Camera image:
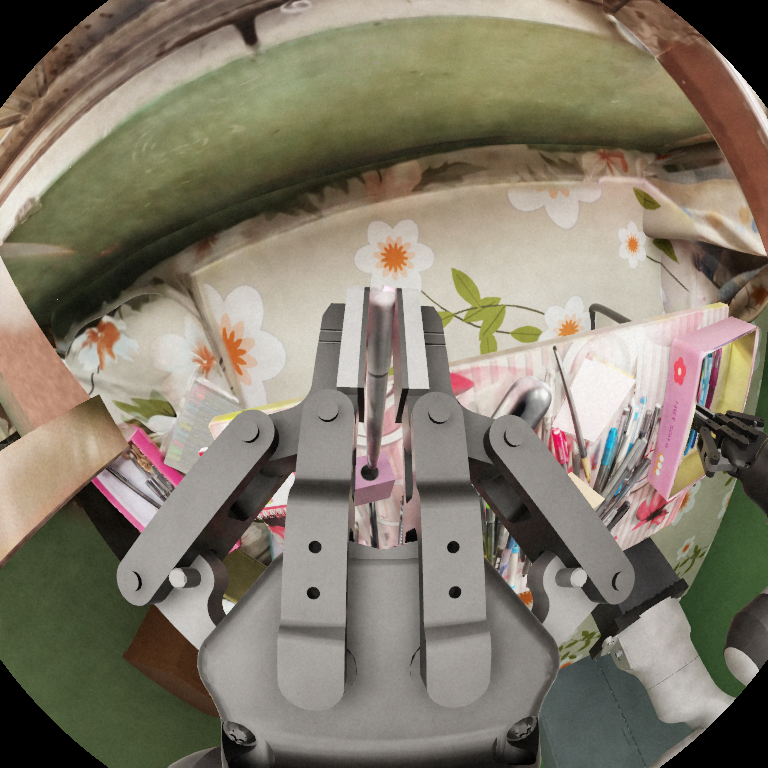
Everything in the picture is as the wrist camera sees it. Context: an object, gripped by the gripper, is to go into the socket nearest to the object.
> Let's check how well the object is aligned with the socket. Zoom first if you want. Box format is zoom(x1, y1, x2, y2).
zoom(330, 420, 430, 520)
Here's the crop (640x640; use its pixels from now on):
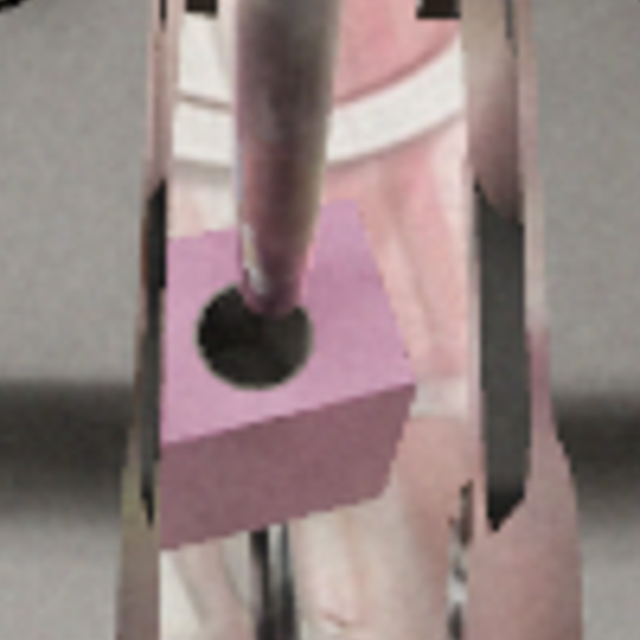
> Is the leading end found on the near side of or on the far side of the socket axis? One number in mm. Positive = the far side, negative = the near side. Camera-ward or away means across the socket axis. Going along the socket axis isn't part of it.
1.0
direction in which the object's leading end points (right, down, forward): [-0.05, 0.55, 0.83]
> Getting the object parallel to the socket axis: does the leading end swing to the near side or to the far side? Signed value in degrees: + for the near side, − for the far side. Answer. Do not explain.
4
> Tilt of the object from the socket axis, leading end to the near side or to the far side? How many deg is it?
far side, 4°
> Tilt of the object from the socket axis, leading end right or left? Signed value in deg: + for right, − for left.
1
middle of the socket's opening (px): [254, 335]
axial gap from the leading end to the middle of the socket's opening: 11.3 mm
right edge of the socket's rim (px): [310, 341]
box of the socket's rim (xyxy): [197, 284, 310, 387]
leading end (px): [272, 291]
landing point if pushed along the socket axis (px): [267, 329]
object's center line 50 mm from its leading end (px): [282, 111]
